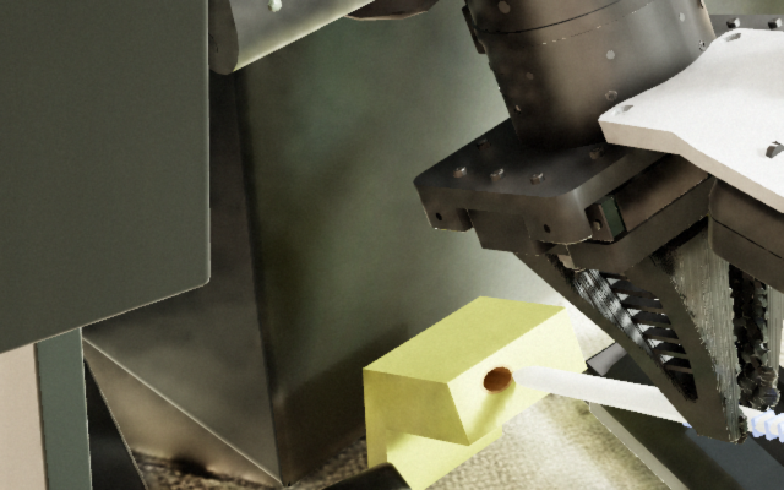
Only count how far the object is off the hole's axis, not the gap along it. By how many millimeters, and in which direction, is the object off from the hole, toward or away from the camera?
5 mm away from the camera

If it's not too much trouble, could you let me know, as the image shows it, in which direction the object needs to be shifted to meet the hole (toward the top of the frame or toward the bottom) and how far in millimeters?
Toward the bottom of the frame, 3 mm

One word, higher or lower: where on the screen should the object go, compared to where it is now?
lower
